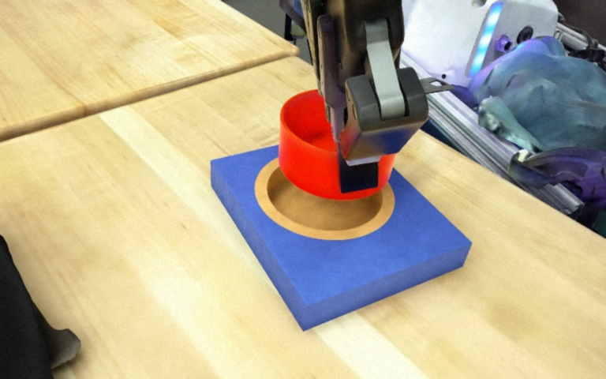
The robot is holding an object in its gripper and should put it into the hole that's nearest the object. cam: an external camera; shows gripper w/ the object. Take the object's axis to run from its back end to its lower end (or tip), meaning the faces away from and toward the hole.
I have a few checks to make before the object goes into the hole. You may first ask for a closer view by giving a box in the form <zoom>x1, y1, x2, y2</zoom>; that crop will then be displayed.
<zoom>200, 40, 430, 270</zoom>
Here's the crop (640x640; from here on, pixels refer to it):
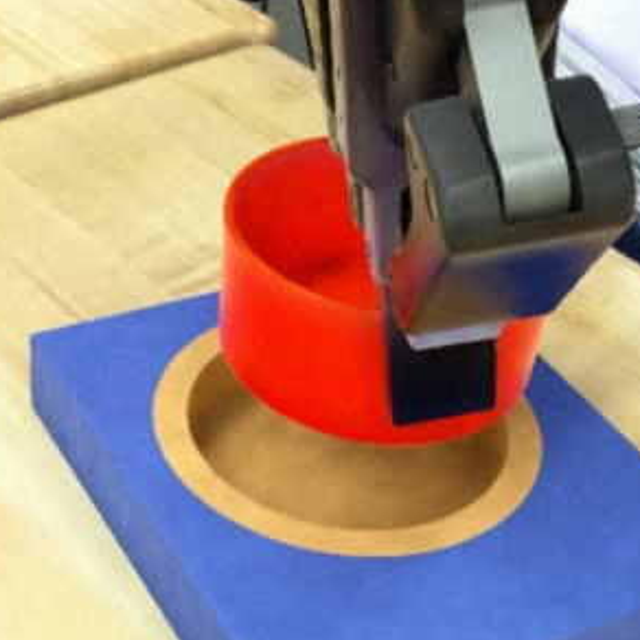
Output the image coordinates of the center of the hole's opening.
[348, 418]
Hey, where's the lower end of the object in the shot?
[373, 350]
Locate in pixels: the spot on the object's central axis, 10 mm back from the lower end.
[379, 314]
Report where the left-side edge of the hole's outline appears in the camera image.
[189, 393]
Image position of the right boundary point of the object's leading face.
[525, 375]
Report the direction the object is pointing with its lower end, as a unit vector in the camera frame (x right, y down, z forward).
[-0.10, 0.77, 0.63]
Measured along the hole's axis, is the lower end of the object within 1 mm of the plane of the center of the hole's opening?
No
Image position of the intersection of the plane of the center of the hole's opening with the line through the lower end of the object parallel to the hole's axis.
[367, 386]
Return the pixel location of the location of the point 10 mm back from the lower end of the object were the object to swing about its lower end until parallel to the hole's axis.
[379, 314]
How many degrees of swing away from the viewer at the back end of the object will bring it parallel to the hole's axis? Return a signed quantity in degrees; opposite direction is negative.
0
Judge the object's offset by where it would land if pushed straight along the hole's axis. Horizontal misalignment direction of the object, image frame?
right
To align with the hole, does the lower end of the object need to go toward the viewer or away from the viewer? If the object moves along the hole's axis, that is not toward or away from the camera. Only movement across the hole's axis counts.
Toward
